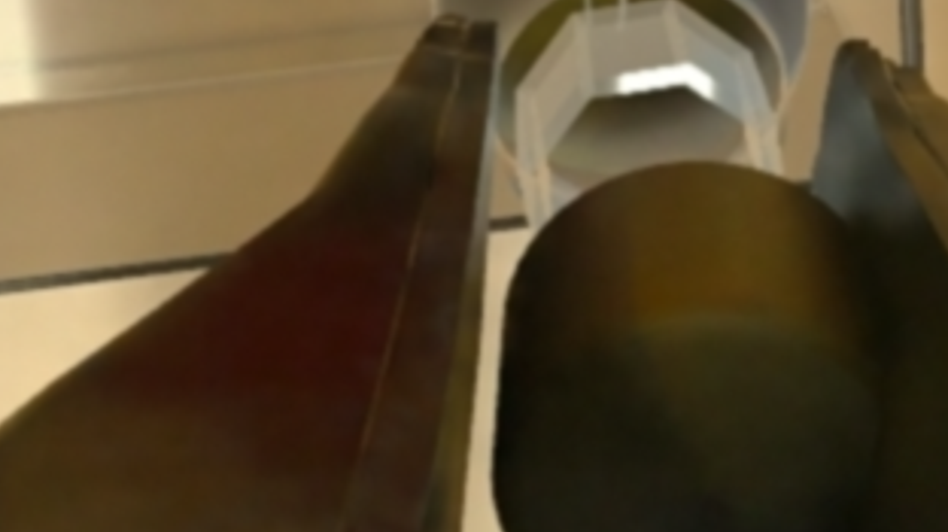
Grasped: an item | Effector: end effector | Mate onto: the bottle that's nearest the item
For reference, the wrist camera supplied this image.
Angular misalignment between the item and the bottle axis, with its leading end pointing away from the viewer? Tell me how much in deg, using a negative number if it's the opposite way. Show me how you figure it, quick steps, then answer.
If it were straight, the item would be seen about 29° from end-on
It's seen about 33° from end-on
Its tail end leans 33 - 29 = 4° away from the viewer, so its leading end points toward the viewer
Answer: -4
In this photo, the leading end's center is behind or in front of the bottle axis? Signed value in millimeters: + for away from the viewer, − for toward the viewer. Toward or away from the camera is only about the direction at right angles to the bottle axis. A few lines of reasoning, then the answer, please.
Leading end at (693, 326), bottle at (655, 193)
Gap along the axis ≈ 12.1 mm
Pushed straight on, it lands at (678, 250)
Its miss has a component of 60.6 px away from the viewer
Scale that way ≈ 11.74 px/mm
Offset = 60.6 / 11.74 = 5.2 mm
Answer: 5.2
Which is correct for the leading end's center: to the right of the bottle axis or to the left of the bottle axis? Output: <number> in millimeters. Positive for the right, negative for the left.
0.9
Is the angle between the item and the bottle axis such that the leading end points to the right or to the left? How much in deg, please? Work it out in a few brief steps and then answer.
Leading end at (693, 326)
10 mm back along its center line: (700, 408)
If it were straight, that would be at (707, 399)
The difference has a component of 8.1 px to the left
At about 15.09 px/mm, that's 8.1 / 15.09 = 0.5 mm
Its tail end leans asin(0.5 / 10) = 3° that way, so its leading end points to the right
Answer: right, 3°
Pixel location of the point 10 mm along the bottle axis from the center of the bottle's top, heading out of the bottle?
(665, 251)
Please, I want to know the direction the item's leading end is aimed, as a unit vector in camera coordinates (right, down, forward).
[-0.06, -0.53, 0.84]
